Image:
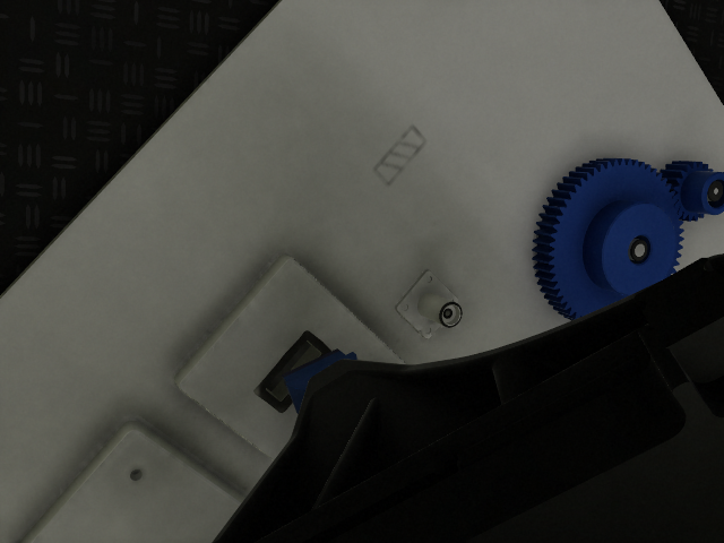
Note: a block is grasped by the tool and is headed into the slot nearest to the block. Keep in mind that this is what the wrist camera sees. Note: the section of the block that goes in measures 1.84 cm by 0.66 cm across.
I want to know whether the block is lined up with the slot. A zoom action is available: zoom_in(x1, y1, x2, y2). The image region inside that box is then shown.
zoom_in(210, 290, 350, 430)
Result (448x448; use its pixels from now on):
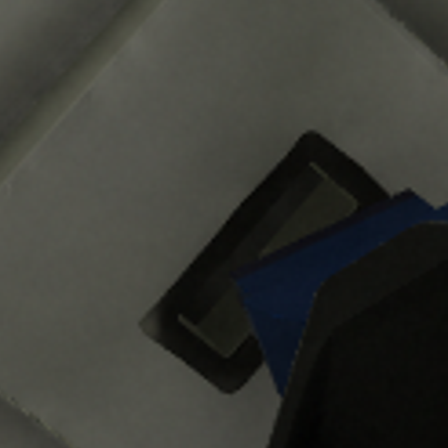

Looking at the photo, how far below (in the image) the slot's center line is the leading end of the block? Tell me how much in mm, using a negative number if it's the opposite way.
-2.7

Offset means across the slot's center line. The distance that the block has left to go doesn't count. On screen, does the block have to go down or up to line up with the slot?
Down

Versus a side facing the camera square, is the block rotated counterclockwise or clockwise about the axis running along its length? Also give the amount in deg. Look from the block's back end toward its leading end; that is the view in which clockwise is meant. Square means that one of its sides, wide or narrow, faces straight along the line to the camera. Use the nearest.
Clockwise, 25°

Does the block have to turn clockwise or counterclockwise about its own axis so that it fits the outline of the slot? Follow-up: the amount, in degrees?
Counterclockwise, 27°

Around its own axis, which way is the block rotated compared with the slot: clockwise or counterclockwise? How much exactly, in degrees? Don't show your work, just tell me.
Clockwise, 27°
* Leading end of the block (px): [331, 260]
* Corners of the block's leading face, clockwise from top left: [228, 272], [409, 187], [430, 248], [251, 334]
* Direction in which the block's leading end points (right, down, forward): [-0.40, -0.19, 0.89]
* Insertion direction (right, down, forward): [-0.41, -0.17, 0.90]
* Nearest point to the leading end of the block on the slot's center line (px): [304, 291]
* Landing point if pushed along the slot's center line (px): [296, 231]
